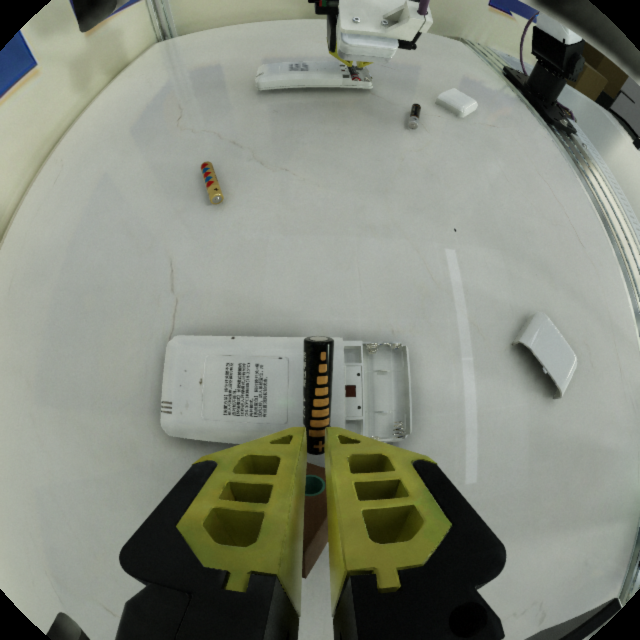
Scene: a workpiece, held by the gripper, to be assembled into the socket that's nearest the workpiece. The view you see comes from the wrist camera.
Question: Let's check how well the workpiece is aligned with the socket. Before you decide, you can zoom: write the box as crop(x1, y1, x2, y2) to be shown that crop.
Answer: crop(250, 350, 410, 510)
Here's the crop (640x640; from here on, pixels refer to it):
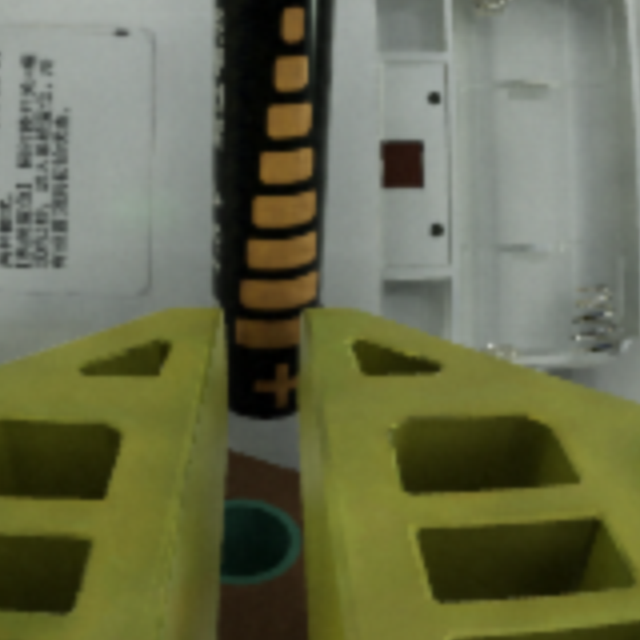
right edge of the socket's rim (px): [291, 540]
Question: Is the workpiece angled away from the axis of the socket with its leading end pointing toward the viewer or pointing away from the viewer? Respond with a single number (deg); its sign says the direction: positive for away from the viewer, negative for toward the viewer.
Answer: -4
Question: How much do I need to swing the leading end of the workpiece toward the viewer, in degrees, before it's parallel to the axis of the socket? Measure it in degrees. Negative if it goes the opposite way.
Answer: -4
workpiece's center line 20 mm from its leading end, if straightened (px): [265, 228]
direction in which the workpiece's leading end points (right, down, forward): [-0.03, 0.98, 0.17]
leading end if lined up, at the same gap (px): [238, 390]
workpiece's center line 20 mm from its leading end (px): [268, 221]
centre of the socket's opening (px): [239, 540]
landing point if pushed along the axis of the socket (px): [262, 550]
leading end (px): [263, 401]
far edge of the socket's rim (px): [240, 505]
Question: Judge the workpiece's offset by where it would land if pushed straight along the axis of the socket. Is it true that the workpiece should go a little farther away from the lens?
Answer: Yes
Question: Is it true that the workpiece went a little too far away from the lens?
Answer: No
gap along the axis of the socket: 21.9 mm
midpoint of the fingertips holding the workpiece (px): [265, 329]
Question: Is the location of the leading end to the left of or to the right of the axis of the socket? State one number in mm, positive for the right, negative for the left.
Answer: +2.4
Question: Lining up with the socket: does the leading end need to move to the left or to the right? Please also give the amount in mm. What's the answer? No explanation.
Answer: 2.4 mm left
